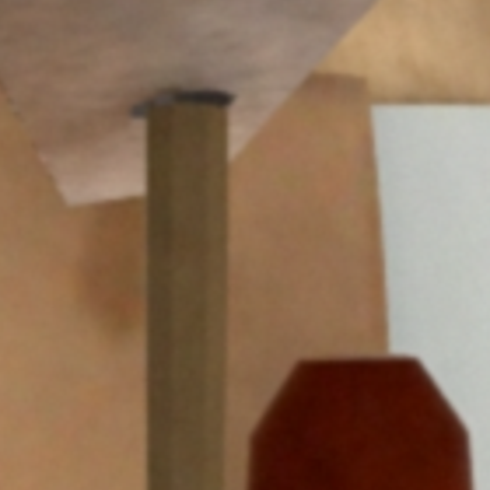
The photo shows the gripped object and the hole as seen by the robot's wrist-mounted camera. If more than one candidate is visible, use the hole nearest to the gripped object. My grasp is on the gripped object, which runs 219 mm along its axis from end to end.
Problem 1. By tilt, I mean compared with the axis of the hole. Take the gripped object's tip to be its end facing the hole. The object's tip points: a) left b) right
b
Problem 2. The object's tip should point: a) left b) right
a
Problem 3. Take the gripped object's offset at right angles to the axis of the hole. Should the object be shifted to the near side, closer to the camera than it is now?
No
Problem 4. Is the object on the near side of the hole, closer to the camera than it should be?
Yes
